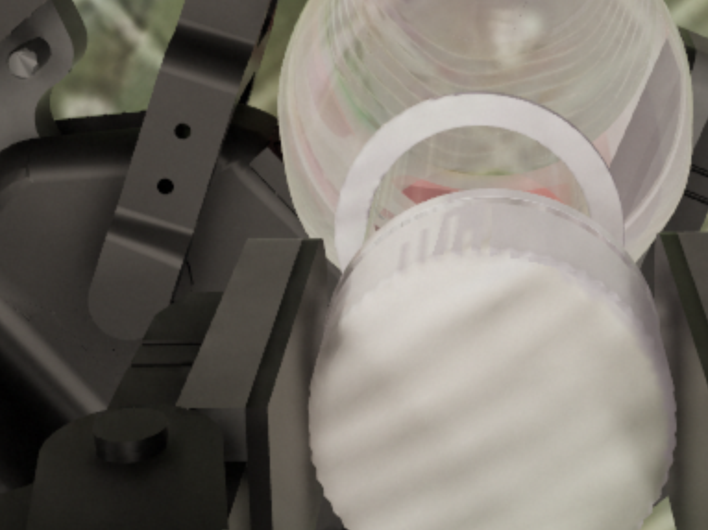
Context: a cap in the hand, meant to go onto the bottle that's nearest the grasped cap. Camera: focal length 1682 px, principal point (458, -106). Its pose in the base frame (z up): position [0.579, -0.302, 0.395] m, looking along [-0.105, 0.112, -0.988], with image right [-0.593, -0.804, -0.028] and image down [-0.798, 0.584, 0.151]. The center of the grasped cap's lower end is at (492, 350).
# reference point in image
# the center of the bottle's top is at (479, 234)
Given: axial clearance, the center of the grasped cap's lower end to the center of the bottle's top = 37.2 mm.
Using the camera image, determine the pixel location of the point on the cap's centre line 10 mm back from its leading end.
(491, 398)
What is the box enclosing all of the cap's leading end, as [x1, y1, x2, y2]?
[324, 188, 661, 507]
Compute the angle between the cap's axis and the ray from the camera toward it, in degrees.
24 degrees
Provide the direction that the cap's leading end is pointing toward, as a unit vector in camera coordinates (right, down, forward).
[0.02, -0.15, 0.99]
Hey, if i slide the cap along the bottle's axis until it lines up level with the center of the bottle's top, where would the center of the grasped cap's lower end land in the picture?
(495, 214)
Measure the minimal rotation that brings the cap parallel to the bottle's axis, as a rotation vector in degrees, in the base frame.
[0, 0, 0]
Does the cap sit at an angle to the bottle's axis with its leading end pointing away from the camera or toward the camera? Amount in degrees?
0 degrees
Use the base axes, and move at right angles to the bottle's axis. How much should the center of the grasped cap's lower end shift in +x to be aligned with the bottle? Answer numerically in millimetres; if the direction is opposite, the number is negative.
-1
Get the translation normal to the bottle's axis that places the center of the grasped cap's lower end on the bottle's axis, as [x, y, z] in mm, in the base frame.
[-0.9, 2.9, 0.0]
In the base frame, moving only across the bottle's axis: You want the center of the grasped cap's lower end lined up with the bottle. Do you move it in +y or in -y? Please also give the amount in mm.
+y, 3 mm
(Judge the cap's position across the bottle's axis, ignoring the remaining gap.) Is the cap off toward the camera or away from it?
toward
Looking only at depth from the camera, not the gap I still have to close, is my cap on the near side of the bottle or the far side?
It's on the near side.
